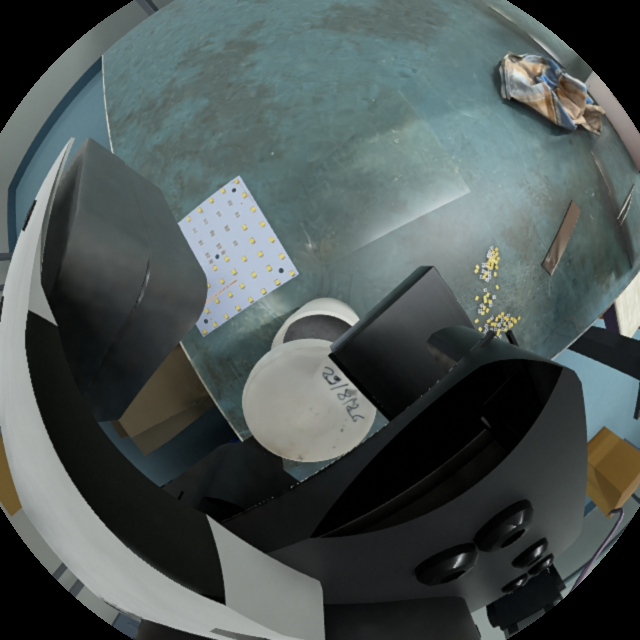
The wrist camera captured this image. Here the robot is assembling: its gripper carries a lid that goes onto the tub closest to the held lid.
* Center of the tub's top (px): (320, 361)
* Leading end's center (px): (309, 398)
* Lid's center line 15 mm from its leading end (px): (310, 415)
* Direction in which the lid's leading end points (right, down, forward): [-0.07, -0.23, 0.97]
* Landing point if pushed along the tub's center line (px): (311, 388)
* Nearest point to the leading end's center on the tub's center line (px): (318, 369)
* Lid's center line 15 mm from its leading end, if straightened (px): (305, 413)
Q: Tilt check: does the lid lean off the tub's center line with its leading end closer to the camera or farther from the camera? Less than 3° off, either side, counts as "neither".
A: neither
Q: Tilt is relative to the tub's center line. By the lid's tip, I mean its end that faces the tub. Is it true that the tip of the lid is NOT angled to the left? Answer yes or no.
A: no
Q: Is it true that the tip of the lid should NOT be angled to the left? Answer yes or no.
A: yes
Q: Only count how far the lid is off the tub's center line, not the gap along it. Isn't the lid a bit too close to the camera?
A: No
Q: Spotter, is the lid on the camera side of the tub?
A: No
